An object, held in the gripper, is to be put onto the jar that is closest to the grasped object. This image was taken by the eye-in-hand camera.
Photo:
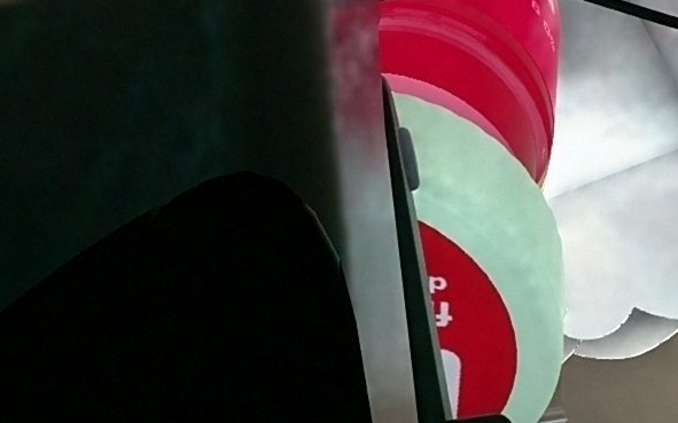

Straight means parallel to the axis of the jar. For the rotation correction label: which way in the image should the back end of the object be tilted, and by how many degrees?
Left, 2°
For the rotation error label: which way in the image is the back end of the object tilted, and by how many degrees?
Right, 2°
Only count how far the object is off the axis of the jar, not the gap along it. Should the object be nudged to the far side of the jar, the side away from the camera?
Yes
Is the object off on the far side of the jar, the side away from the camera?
No
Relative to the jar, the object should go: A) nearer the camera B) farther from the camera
B
